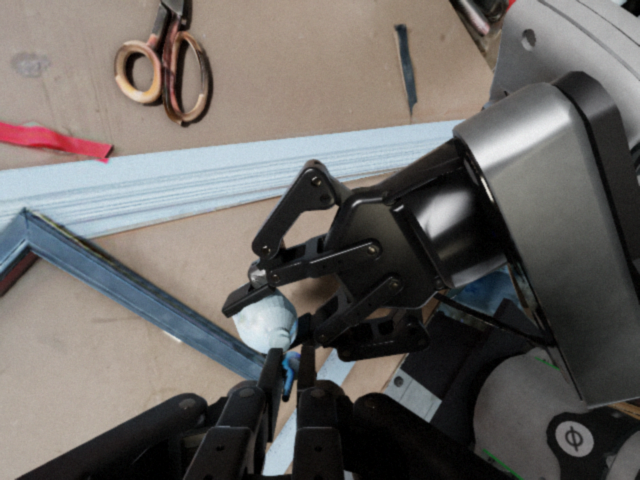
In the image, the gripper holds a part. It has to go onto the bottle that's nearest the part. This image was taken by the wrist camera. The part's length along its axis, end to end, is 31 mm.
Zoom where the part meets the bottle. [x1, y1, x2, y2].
[250, 310, 360, 420]
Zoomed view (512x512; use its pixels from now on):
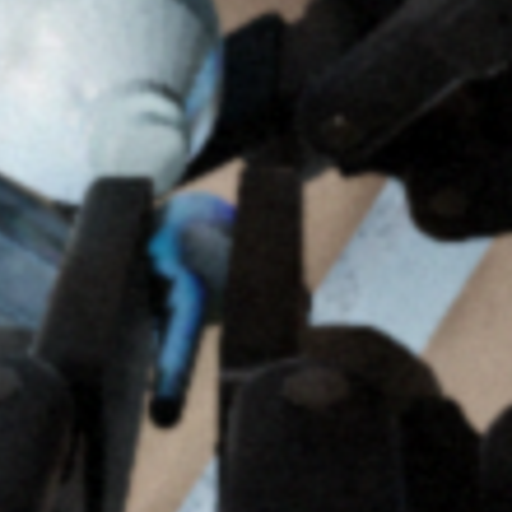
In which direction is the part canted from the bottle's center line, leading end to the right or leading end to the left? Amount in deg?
right, 23 degrees
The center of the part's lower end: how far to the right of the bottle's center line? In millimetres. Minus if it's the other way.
0
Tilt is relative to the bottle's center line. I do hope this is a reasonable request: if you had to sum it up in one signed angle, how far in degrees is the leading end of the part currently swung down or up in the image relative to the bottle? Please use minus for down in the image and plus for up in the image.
-5°
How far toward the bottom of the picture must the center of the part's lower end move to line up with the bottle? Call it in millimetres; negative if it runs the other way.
-2
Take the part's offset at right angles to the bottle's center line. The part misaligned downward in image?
Yes
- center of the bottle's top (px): [150, 161]
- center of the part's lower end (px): [195, 253]
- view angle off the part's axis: 23 degrees
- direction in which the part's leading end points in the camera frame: [0.01, -0.03, 1.00]
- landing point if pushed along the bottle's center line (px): [148, 181]
